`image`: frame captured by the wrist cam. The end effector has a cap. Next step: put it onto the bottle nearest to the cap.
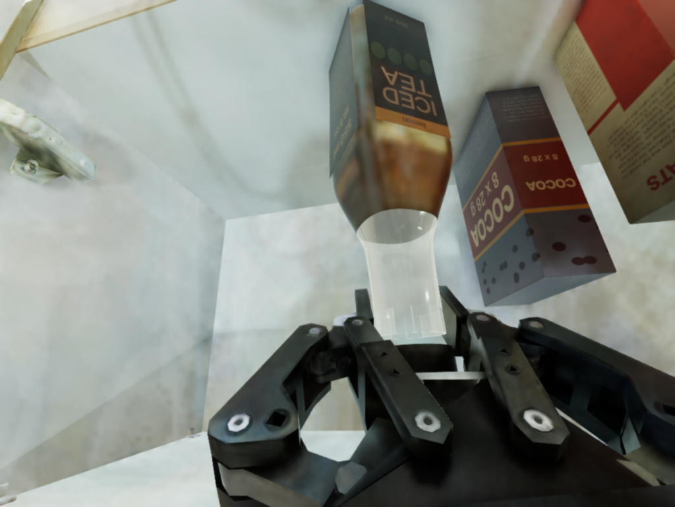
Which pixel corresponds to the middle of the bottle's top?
[410, 335]
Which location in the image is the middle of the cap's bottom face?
[410, 349]
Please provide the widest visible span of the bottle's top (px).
71 px
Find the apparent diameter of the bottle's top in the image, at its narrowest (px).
6 px
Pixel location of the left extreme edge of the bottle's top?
[375, 338]
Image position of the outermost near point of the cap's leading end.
[409, 344]
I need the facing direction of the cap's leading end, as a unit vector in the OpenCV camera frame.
[-0.02, -0.90, 0.43]
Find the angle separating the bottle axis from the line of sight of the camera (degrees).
86°
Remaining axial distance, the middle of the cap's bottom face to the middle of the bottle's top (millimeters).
6.4 mm
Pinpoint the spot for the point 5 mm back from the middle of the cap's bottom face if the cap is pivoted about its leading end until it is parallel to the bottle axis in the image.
[411, 360]
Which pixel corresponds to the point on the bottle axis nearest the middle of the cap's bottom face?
[412, 349]
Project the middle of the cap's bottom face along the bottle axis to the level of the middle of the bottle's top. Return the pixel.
[408, 336]
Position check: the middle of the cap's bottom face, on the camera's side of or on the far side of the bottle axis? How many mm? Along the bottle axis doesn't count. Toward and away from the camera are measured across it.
Hard to tell from this view: probably between 9.0 mm to the camera's side and 17.0 mm to the far side. A closer look or another angle would help.
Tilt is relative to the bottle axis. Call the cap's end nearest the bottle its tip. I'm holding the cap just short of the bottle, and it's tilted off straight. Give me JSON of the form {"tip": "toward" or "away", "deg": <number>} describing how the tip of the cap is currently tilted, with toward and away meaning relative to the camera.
{"tip": "away", "deg": 4}
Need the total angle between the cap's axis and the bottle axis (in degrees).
4°
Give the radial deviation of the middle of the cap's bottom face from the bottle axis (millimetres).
1.1 mm
